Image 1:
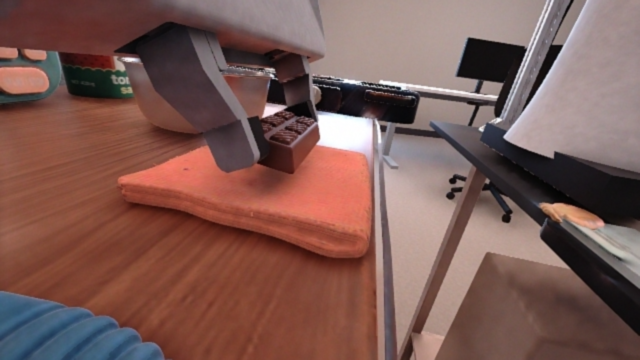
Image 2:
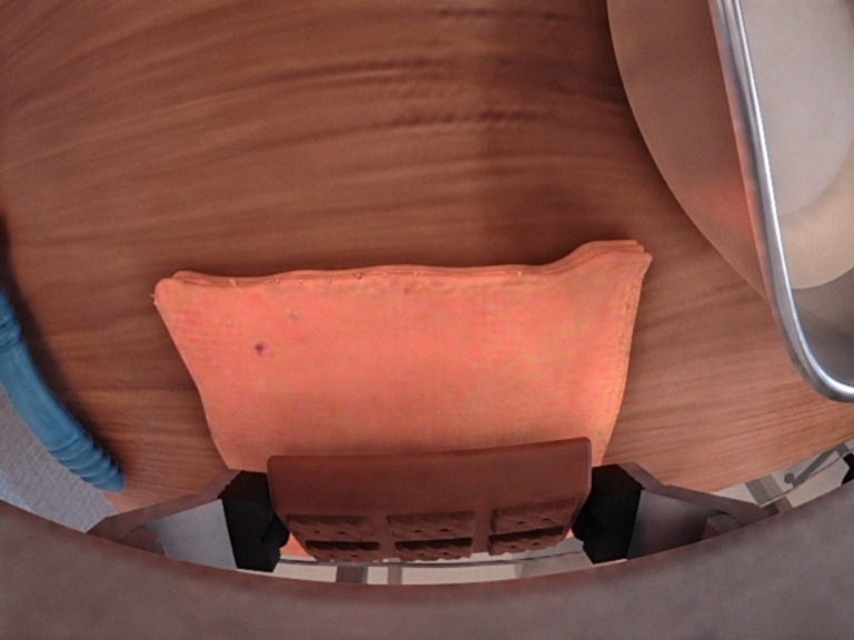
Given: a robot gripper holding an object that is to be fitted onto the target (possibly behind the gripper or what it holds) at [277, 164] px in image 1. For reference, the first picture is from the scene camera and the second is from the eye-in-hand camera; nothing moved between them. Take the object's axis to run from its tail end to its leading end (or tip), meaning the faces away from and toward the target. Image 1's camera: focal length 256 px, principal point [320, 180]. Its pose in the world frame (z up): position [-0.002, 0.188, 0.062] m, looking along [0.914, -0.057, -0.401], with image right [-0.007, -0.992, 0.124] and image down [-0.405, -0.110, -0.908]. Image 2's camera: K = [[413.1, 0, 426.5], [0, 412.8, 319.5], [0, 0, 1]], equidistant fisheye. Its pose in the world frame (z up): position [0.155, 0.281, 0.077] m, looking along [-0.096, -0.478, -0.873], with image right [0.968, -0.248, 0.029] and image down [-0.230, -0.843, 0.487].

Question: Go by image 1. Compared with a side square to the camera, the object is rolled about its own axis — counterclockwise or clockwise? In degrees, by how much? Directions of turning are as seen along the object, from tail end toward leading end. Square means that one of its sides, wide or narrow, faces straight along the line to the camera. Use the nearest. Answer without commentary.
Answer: 15° clockwise

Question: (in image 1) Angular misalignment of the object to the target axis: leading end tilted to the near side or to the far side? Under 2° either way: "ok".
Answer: Far side

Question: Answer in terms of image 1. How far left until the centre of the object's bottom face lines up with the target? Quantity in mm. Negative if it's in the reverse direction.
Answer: +1.1

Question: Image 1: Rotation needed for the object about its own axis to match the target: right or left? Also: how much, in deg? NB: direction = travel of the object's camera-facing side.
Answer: 0°

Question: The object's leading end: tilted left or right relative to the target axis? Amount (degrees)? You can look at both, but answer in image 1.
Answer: 7° left

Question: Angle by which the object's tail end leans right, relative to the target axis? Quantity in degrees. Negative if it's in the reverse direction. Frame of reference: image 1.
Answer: +7

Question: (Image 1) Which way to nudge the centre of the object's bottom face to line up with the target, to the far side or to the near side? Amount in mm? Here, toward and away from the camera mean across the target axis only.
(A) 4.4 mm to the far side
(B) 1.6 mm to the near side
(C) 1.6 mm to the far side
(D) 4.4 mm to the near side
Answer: D

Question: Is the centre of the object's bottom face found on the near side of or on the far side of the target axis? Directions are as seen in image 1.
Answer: Far side
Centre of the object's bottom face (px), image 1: [280, 144]
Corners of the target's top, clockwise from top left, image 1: [110, 181], [235, 130], [371, 154], [370, 237]
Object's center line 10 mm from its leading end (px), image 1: [283, 127]
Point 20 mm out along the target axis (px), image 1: [279, 129]
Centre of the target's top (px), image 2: [411, 462]
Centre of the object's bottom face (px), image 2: [431, 493]
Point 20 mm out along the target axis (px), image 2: [411, 530]
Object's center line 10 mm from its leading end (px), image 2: [433, 532]
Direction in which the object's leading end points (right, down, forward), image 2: [-0.03, -0.60, 0.80]
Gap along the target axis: 10.3 mm
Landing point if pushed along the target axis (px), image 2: [429, 460]
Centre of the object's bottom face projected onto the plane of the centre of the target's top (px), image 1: [279, 161]
